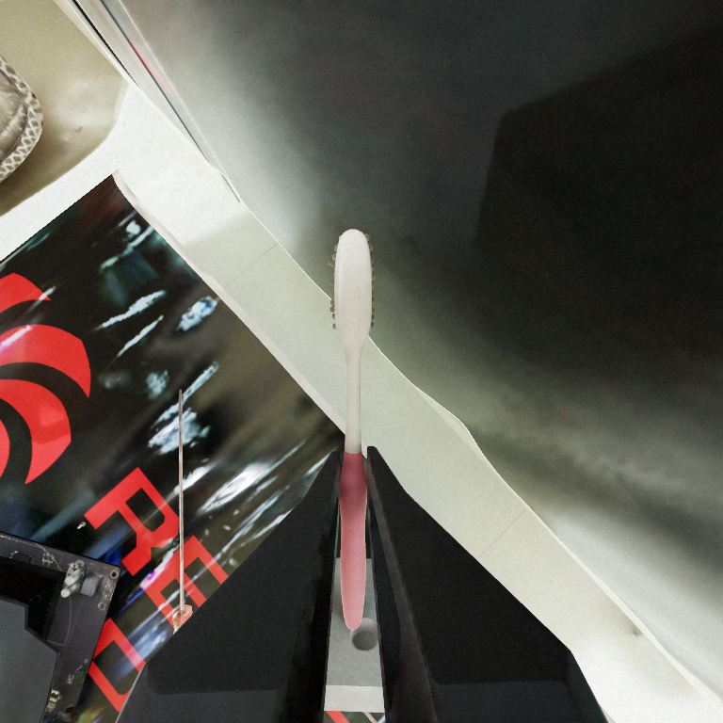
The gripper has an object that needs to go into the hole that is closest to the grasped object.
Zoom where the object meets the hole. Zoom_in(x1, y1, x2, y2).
zoom_in(310, 580, 410, 680)
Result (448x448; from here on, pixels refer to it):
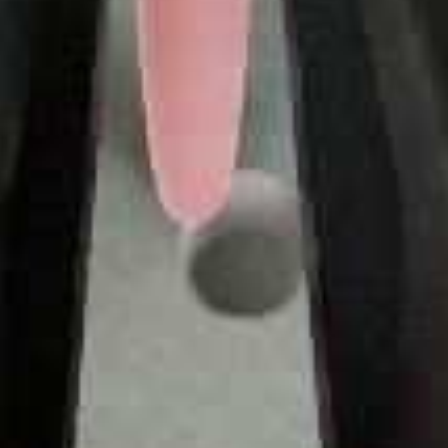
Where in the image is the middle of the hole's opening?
[244, 241]
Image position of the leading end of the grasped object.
[193, 213]
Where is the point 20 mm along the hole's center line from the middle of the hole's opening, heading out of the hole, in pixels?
[245, 126]
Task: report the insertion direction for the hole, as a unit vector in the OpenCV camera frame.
[0.00, 0.94, 0.33]
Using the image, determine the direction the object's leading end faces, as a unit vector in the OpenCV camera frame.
[-0.01, 0.94, 0.35]
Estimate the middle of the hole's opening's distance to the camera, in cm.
19.7 cm
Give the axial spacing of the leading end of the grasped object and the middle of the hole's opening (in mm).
2.4 mm
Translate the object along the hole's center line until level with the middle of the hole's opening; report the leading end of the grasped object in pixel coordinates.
[193, 226]
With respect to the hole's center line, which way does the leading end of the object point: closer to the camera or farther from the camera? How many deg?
Farther, 1°
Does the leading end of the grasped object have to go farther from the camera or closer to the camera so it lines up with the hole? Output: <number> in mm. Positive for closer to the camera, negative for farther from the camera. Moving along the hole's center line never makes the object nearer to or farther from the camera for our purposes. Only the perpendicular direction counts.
1.4
